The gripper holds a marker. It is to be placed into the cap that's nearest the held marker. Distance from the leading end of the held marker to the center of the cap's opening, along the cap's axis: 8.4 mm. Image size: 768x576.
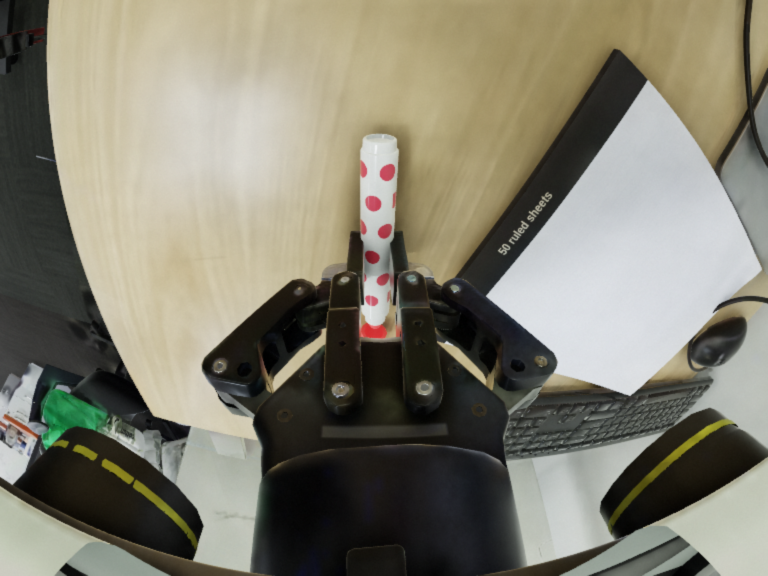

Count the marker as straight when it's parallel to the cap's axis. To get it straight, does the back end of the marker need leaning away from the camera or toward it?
Away from the camera
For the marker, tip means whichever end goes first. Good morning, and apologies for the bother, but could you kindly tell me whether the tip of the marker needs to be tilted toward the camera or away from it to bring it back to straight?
Toward
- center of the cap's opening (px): (373, 331)
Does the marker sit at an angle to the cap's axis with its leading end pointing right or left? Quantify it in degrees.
9° right
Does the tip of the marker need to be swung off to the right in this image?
No.
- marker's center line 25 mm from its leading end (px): (375, 298)
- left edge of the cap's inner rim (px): (364, 328)
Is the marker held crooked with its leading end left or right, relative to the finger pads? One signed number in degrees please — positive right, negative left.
-1
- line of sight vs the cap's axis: 42°
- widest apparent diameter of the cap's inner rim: 20 px
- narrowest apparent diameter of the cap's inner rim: 15 px
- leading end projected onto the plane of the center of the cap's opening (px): (372, 334)
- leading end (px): (374, 326)
